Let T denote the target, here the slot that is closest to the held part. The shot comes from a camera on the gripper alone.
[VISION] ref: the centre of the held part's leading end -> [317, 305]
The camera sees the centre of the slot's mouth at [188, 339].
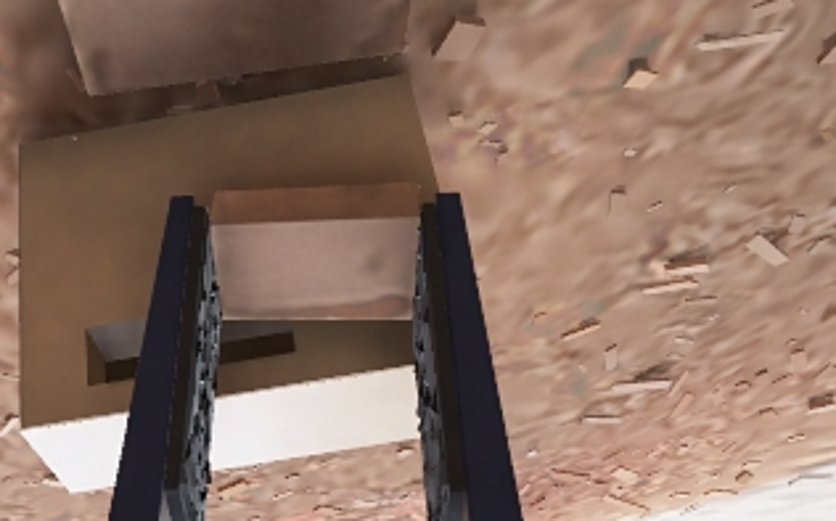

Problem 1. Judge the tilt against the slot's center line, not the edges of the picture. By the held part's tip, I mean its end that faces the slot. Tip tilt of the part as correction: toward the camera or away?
As correction, the tip should be tilted 13° away from the camera.

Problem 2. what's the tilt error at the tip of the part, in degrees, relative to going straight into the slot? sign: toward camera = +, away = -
+13°

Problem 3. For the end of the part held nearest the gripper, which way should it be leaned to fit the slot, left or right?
left

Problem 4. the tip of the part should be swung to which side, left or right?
right

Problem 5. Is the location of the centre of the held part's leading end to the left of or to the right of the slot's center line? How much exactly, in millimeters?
right, 23.7 mm

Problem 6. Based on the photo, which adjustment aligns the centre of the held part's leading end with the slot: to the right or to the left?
left

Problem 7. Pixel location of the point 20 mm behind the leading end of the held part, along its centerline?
[307, 220]

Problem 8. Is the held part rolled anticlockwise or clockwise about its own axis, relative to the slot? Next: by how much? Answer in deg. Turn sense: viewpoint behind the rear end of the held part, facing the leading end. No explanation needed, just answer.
clockwise, 10 deg

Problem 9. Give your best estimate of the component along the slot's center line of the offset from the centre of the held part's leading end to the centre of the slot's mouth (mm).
5.7 mm

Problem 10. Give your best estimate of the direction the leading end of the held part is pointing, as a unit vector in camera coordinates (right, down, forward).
[0.14, 0.67, 0.73]

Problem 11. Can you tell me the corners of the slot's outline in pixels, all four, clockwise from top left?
[85, 327], [286, 293], [296, 352], [87, 386]

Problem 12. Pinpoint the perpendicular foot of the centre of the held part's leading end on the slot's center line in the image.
[182, 324]

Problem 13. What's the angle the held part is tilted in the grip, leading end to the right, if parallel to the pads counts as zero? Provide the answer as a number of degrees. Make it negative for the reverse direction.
4

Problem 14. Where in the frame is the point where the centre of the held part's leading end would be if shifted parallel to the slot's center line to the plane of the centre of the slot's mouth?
[319, 321]

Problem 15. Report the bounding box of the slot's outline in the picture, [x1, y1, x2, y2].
[85, 293, 296, 386]

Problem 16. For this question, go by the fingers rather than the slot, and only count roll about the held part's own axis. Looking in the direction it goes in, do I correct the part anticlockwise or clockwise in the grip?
anticlockwise

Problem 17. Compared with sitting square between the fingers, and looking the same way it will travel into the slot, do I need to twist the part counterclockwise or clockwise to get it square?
counterclockwise
